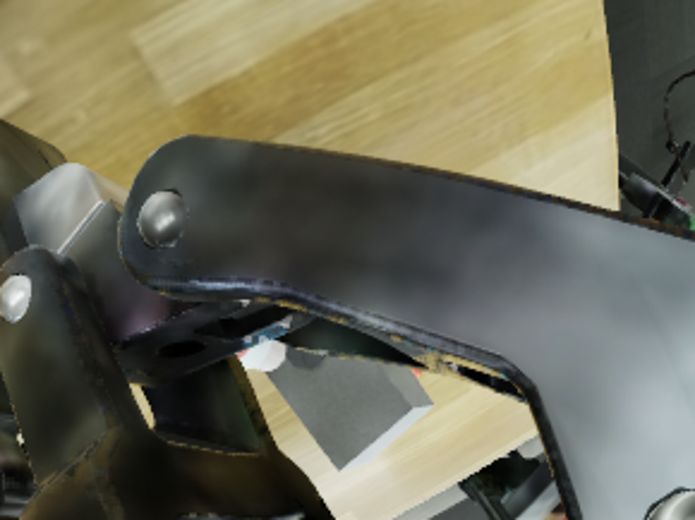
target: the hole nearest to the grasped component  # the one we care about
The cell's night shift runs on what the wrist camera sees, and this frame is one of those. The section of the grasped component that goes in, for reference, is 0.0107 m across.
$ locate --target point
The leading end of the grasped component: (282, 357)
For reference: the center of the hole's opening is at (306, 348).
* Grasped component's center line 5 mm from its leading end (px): (273, 353)
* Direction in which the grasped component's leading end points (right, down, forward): [0.57, 0.29, 0.77]
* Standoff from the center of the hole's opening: 14.1 mm
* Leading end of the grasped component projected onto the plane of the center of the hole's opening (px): (303, 360)
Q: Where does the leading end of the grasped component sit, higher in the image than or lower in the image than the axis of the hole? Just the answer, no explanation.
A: Lower
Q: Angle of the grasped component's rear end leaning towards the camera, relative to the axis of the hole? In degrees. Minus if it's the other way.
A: -5
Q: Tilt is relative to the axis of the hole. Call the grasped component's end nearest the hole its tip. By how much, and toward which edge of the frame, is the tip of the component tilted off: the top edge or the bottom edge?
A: 9° toward the bottom edge
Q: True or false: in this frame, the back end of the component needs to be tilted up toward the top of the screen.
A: False
